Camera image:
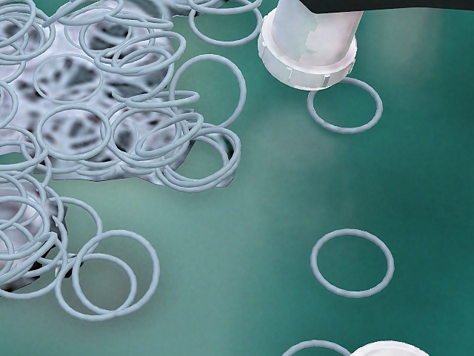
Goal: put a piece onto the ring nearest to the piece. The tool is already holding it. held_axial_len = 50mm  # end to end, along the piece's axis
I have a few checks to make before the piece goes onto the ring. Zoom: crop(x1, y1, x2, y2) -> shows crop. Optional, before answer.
crop(150, 0, 440, 290)
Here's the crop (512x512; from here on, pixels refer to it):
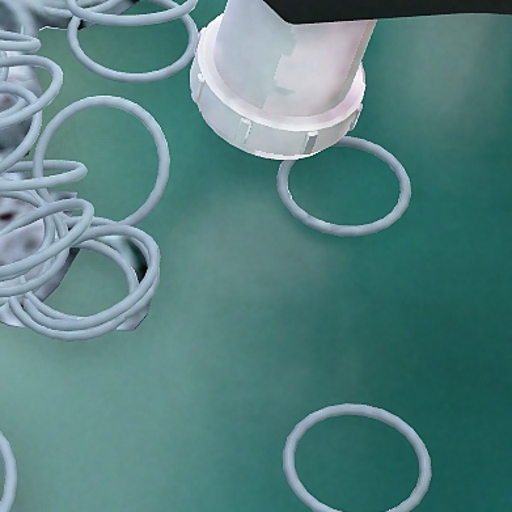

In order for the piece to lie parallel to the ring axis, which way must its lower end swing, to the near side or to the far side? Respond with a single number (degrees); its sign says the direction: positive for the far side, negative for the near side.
-1

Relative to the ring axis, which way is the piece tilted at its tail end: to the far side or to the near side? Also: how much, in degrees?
near side, 1°

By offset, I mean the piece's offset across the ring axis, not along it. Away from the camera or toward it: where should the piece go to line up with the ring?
Toward it

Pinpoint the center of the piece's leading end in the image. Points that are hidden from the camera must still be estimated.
(268, 105)

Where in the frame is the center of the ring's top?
(344, 181)

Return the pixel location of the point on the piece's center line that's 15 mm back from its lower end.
(289, 45)

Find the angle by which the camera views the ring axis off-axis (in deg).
44°

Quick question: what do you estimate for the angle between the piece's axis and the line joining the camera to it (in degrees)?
46°

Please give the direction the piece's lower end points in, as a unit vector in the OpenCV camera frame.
[-0.20, 0.61, 0.77]

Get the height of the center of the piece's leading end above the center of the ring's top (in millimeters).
15.1 mm

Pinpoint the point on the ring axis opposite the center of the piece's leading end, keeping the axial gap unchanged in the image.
(354, 122)

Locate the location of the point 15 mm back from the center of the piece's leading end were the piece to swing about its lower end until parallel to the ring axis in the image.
(276, 42)

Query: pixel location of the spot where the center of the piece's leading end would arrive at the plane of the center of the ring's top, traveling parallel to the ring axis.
(260, 164)
